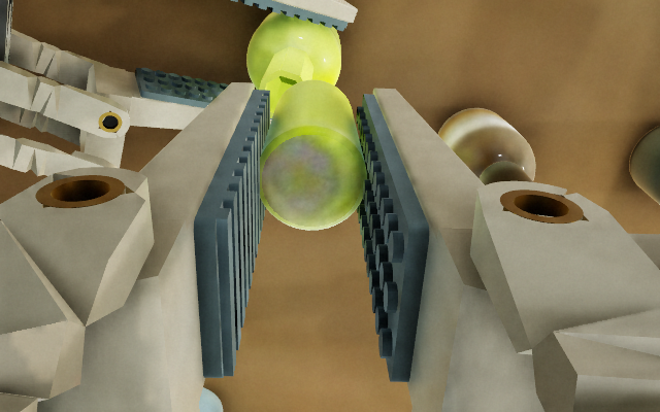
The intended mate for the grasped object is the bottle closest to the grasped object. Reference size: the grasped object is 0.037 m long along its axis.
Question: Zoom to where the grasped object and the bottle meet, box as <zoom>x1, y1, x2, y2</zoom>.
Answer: <zoom>210, 10, 430, 230</zoom>
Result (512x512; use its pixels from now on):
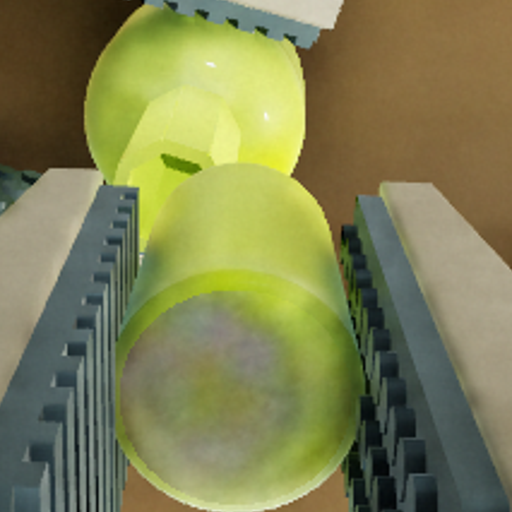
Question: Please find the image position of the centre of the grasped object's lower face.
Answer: (240, 251)
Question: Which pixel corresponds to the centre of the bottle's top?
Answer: (169, 201)
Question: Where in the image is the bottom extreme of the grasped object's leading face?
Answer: (242, 337)
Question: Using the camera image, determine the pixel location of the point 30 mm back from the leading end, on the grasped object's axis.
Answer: (236, 365)
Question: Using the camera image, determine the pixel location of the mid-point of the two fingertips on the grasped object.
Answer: (237, 312)
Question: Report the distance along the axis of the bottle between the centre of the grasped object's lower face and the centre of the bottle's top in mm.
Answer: Hard to tell when looking along the axis: probably 12 to 26 mm. A look from the side would settle it.
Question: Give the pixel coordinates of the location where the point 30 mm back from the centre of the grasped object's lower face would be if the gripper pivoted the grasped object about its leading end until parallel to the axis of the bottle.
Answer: (231, 371)
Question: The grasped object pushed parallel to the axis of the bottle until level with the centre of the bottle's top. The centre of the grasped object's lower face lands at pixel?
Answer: (244, 205)
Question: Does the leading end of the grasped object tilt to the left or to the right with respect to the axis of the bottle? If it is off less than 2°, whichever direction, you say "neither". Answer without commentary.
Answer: neither
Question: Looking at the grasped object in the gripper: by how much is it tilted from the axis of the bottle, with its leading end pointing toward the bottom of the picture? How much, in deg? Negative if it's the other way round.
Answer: 1
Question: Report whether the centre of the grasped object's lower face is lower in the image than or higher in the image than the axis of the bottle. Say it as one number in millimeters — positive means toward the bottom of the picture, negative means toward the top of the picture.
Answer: 0.5
